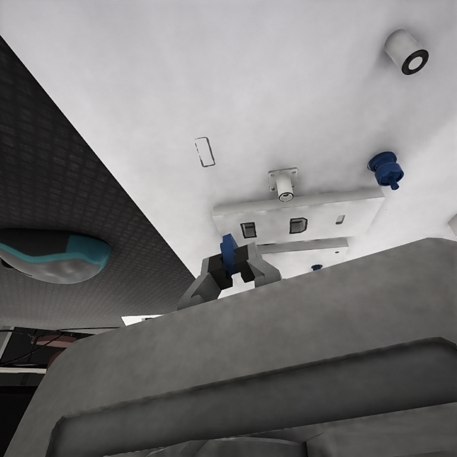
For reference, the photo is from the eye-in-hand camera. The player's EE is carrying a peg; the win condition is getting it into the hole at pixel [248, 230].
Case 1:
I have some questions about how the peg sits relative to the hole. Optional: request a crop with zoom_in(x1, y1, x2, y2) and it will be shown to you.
zoom_in(190, 200, 290, 300)
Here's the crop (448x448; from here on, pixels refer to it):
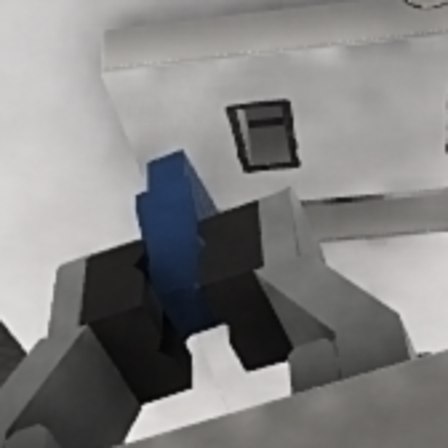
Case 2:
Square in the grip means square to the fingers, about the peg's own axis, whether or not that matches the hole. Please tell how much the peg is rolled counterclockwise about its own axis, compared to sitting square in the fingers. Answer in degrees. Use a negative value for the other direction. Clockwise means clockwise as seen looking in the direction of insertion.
1
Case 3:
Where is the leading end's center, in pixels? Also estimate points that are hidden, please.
(188, 195)
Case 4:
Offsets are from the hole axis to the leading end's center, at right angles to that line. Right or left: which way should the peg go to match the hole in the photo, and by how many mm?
Right, 13.1 mm
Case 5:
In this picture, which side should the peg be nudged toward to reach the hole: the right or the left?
It should be nudged toward the right.
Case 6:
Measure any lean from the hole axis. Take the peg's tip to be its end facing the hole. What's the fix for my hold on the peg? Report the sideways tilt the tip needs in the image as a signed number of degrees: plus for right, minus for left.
3°
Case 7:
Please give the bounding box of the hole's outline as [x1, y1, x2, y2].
[235, 104, 291, 168]
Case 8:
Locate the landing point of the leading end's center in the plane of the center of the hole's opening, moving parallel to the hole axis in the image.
(187, 128)
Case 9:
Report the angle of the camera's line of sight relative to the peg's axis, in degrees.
40
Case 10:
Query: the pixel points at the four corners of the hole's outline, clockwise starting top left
(235, 109), (281, 104), (291, 164), (249, 168)
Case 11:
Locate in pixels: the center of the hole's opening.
(265, 138)
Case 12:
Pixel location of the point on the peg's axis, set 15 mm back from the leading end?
(192, 259)
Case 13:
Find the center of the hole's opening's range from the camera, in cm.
18.6 cm
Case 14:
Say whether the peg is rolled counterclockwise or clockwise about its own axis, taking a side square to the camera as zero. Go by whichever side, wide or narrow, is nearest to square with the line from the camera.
counterclockwise
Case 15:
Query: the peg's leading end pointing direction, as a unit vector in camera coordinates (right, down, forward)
[-0.03, -0.60, 0.80]
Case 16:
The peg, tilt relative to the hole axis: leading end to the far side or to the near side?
far side
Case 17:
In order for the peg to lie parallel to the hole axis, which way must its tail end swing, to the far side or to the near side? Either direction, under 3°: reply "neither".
far side
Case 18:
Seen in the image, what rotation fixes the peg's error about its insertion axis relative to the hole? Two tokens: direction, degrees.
clockwise 14
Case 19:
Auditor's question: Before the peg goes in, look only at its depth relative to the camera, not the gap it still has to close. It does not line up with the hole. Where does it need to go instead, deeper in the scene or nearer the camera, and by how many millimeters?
Deeper in the scene, 4.0 mm
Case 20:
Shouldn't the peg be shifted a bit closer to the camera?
No
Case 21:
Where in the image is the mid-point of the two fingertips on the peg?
(193, 251)
